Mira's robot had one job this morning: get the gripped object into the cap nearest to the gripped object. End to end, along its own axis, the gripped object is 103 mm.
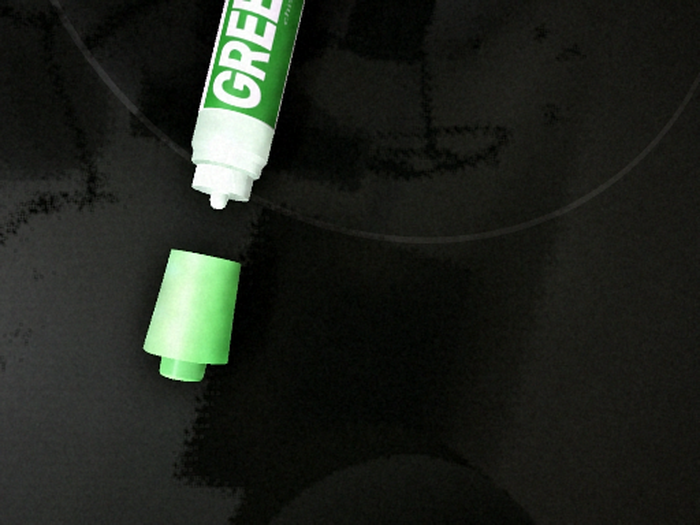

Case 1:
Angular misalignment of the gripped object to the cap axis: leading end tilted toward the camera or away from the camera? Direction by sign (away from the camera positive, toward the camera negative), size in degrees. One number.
0

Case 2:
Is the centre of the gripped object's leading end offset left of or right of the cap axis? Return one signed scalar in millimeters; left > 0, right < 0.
0.0

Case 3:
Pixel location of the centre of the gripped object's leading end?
[216, 209]

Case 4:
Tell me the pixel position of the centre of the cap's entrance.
[206, 256]

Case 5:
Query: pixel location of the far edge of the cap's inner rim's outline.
[206, 257]

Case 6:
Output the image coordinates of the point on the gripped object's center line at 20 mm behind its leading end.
[236, 126]

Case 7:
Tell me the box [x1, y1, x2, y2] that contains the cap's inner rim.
[174, 250, 238, 263]

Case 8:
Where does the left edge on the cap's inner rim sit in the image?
[174, 250]

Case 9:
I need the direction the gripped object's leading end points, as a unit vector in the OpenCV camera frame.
[-0.21, 0.97, -0.07]

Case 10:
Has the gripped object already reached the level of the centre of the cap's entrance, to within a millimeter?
no

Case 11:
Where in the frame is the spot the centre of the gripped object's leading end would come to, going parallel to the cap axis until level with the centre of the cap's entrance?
[206, 257]

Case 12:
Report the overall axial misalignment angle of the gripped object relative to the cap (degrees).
1
